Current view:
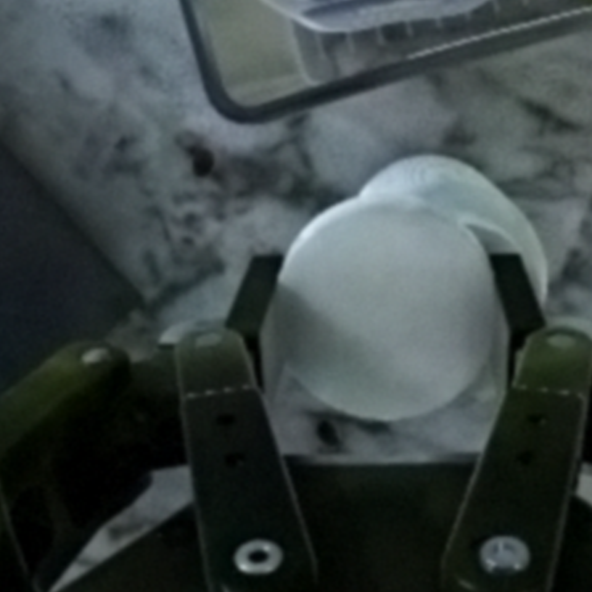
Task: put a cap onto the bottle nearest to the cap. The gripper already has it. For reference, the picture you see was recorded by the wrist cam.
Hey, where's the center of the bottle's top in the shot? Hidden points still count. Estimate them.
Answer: [454, 312]
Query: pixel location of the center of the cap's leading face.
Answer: [386, 300]
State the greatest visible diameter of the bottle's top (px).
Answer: 181 px
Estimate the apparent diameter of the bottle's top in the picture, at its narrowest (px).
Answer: 169 px
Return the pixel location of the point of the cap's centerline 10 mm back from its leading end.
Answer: [386, 315]
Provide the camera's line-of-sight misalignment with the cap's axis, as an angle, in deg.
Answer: 19°
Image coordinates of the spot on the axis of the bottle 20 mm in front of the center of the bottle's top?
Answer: [463, 340]
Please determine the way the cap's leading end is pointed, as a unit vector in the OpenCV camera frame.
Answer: [-0.03, -0.26, 0.97]
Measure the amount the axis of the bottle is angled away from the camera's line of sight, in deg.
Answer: 17°
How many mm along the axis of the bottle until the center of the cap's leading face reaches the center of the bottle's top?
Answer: 7.2 mm
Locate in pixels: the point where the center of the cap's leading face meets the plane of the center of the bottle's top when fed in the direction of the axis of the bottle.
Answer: [386, 291]
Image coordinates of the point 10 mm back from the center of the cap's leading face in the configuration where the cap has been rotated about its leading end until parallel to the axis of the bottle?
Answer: [387, 313]
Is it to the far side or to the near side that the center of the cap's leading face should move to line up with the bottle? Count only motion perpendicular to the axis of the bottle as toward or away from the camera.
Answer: far side
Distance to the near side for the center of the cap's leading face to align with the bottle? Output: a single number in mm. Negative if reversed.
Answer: -7.8
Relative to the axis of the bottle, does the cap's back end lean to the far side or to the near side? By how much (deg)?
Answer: far side, 3°
